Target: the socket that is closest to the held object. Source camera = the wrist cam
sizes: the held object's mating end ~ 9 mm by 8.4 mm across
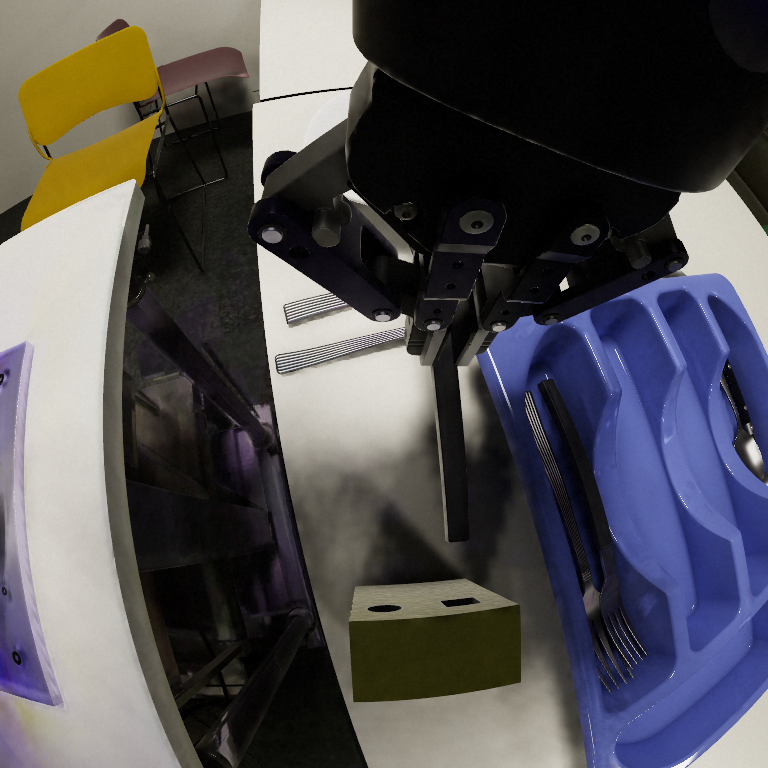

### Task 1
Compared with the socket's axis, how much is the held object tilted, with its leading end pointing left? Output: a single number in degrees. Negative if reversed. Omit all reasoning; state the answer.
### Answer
+0.3
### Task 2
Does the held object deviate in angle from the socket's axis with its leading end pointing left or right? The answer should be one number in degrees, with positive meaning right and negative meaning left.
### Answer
-0.3
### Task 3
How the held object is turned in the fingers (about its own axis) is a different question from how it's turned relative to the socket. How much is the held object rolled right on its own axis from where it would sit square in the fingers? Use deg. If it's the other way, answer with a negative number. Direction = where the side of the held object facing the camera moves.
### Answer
-2.0
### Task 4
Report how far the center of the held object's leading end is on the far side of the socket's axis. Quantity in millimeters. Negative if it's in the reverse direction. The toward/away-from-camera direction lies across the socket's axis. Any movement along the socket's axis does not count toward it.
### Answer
-1.3
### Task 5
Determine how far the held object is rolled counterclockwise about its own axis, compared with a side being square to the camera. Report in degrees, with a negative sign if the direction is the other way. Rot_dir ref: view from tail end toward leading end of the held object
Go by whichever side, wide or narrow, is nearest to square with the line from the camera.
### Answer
+11.2
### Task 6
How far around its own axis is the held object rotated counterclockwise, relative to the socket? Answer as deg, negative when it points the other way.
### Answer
-2.0
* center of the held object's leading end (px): (457, 541)
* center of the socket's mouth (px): (460, 602)
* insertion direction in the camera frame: [0.04, 0.93, -0.36]
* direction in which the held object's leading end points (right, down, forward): [0.04, 0.94, -0.34]
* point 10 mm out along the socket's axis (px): (459, 578)
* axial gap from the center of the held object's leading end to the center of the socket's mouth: 25.9 mm
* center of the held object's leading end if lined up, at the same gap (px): (457, 541)
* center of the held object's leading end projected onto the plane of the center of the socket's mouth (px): (460, 602)
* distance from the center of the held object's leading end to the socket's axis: 1.3 mm
